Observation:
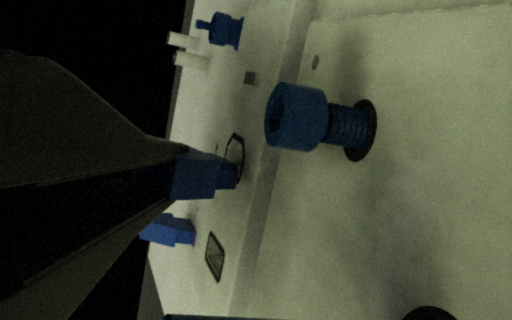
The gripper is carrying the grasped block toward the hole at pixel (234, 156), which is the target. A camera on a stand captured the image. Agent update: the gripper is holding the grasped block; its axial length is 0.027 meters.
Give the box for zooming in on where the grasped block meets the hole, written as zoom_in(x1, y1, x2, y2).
zoom_in(120, 60, 310, 250)
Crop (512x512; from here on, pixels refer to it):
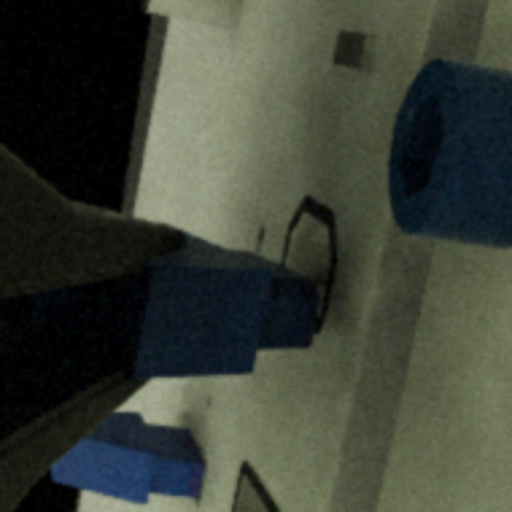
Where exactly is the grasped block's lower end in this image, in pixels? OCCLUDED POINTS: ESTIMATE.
(273, 295)
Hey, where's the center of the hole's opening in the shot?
(307, 260)
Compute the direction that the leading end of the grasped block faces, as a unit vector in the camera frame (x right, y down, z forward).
[0.71, 0.02, 0.71]
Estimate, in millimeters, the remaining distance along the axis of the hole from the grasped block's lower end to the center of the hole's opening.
7.3 mm
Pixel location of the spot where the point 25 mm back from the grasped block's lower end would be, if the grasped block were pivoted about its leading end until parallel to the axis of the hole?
(66, 266)
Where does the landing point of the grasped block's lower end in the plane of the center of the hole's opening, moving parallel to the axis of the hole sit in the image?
(330, 304)
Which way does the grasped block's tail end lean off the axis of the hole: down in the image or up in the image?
down
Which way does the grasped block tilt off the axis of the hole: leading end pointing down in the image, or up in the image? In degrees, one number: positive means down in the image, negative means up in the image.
-6
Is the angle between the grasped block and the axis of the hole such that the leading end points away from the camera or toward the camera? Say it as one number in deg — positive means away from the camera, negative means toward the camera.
26
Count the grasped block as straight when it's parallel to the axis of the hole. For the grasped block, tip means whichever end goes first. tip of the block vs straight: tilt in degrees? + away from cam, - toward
+26°
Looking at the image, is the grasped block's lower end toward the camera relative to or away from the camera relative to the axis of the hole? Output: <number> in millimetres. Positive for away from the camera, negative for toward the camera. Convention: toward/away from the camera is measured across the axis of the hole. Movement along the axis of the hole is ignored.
-12.1
